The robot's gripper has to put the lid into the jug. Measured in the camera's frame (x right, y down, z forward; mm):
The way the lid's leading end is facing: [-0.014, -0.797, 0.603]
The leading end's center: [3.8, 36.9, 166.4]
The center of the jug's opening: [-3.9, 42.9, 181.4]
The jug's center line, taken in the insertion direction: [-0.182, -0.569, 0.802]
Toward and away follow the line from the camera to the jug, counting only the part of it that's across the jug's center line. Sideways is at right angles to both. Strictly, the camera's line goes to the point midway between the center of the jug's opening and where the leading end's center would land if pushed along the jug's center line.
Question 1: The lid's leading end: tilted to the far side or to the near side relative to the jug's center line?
Near side

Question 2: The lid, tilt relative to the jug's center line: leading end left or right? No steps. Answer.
Right

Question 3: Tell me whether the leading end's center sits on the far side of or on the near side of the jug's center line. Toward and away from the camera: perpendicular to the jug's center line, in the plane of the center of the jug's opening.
Near side

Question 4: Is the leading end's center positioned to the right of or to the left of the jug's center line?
Right
